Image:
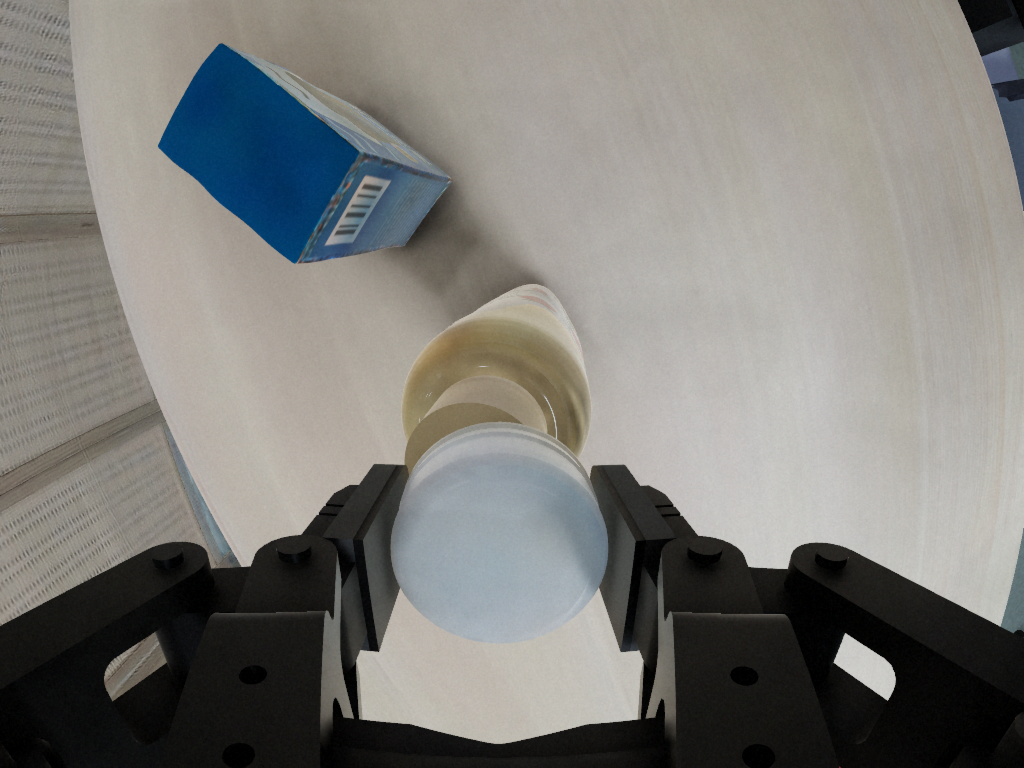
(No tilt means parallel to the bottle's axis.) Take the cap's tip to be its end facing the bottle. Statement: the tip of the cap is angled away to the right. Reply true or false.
false
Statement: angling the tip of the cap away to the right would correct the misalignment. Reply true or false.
true
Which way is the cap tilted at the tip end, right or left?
Left
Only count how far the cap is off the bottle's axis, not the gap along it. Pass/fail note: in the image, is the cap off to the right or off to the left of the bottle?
Off to the right
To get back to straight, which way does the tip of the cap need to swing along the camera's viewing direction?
Toward the camera
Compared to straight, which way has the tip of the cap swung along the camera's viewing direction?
Away from the camera
